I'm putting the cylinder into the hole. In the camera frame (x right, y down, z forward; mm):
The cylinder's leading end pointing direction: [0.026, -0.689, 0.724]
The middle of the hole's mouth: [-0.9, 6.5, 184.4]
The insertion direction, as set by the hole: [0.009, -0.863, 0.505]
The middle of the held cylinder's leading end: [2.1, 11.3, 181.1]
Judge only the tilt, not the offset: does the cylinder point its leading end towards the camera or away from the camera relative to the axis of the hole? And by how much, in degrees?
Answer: 16 deg away
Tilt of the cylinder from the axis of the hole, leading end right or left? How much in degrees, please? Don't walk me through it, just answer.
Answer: 1 deg right
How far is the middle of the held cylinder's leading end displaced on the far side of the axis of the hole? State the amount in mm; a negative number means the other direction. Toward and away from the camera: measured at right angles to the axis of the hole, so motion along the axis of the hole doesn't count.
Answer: 0
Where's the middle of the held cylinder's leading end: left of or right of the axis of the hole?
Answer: right
